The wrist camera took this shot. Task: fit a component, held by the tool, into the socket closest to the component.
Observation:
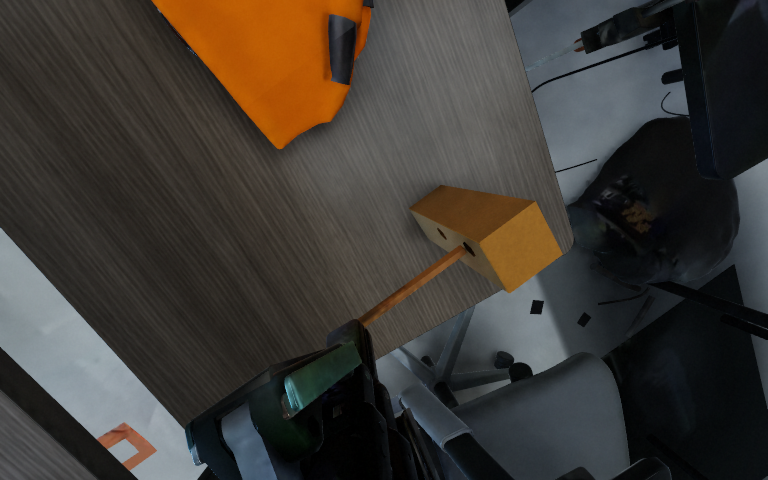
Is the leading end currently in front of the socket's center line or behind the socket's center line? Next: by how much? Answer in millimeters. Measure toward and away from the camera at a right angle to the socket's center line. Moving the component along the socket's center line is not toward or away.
Can't tell exactly from this view: somewhere between 8.0 mm in front and 4.0 mm behind. I'd look again from closer, or from another side.
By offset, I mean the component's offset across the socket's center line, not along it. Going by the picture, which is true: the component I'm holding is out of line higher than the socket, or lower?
higher
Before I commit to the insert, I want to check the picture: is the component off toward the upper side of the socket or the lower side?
It's off toward the upper side in the picture.
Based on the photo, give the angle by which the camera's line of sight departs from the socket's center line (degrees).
78°
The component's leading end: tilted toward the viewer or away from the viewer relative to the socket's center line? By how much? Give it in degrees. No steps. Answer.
away, 3°
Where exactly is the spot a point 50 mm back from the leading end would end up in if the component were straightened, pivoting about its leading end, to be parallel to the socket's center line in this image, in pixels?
(397, 297)
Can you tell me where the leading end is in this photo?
(463, 248)
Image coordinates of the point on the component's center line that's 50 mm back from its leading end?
(397, 297)
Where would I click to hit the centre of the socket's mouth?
(469, 249)
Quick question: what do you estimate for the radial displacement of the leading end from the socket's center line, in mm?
4.5 mm
